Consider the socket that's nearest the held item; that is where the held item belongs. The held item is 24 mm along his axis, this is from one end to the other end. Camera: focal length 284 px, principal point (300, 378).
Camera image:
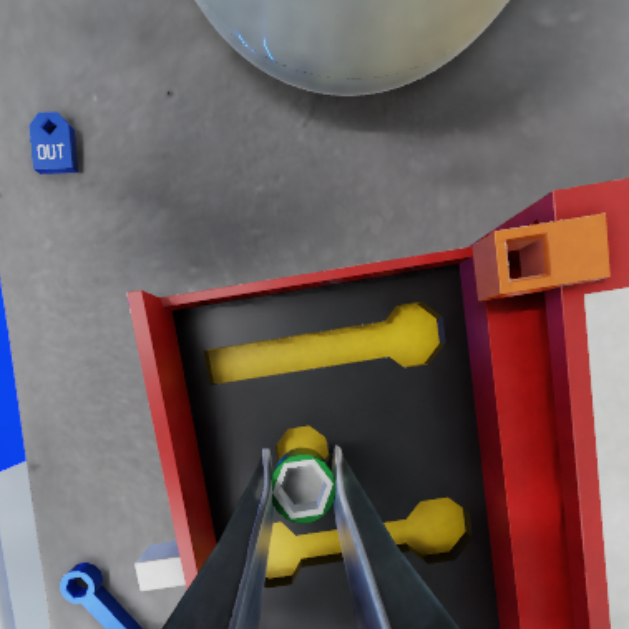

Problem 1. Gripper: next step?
Swing the held item's tail end 13° away from the viewer, pivoting on its leading end. Shift the held item 3.7 mm toward the viewer. Then guide it straight in.
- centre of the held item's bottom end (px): (302, 474)
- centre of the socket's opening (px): (302, 452)
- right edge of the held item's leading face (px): (329, 474)
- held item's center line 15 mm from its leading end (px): (302, 482)
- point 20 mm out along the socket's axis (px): (302, 469)
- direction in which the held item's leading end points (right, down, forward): [0.00, 0.14, 0.99]
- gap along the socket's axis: 16.2 mm
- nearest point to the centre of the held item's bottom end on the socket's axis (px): (302, 465)
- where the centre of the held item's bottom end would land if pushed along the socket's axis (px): (302, 460)
